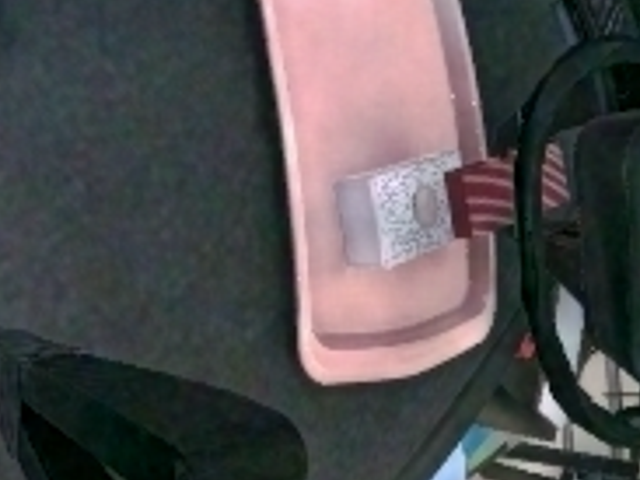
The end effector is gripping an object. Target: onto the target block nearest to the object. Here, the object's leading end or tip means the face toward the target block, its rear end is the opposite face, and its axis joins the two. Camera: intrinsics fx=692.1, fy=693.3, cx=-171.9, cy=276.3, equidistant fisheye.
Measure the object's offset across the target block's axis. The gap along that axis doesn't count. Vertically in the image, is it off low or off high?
High
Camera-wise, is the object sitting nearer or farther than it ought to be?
farther
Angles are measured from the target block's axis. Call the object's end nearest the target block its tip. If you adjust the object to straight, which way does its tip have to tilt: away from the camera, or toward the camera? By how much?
Toward the camera, 7 degrees
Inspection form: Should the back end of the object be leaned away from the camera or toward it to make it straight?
The back end should be leaned 7° away from the camera.
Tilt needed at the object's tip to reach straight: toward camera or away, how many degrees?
Toward, 7°
